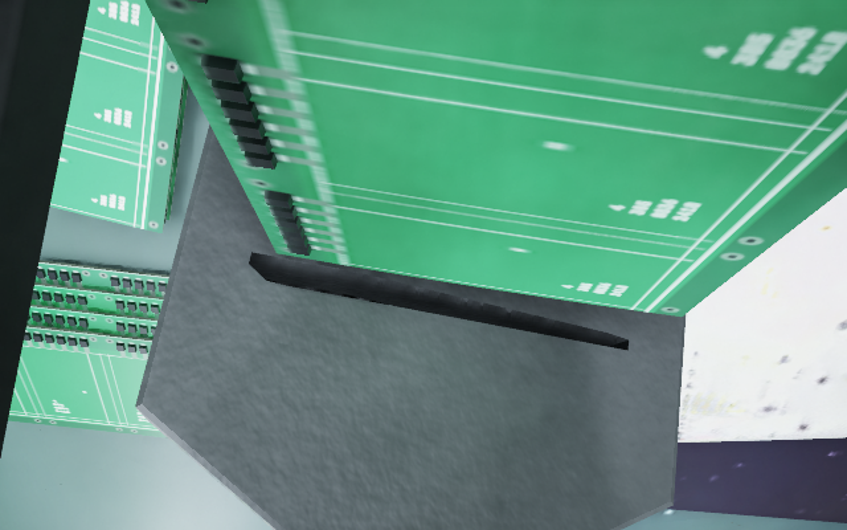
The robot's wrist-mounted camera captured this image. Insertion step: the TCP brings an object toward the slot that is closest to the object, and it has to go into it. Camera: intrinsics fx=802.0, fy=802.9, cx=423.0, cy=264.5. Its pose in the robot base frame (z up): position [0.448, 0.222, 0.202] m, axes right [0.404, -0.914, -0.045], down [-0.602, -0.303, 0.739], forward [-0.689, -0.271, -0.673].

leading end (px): (477, 282)
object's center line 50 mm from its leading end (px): (502, 178)
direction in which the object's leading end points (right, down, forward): [-0.01, 0.31, 0.95]
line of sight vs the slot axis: 21 deg
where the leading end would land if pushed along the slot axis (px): (460, 294)
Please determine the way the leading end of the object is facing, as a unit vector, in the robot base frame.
[-0.84, -0.35, -0.41]
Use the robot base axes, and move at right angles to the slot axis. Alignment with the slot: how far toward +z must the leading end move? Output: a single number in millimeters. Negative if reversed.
2.1
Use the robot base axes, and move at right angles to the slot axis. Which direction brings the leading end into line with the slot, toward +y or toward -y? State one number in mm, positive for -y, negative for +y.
-1.9
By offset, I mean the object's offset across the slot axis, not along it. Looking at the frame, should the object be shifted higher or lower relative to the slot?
Lower
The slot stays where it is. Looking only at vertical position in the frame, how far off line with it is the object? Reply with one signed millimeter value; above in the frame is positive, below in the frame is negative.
+2.0 mm
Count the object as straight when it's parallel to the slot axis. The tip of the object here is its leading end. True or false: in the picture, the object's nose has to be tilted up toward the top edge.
True
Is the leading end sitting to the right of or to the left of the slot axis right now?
right
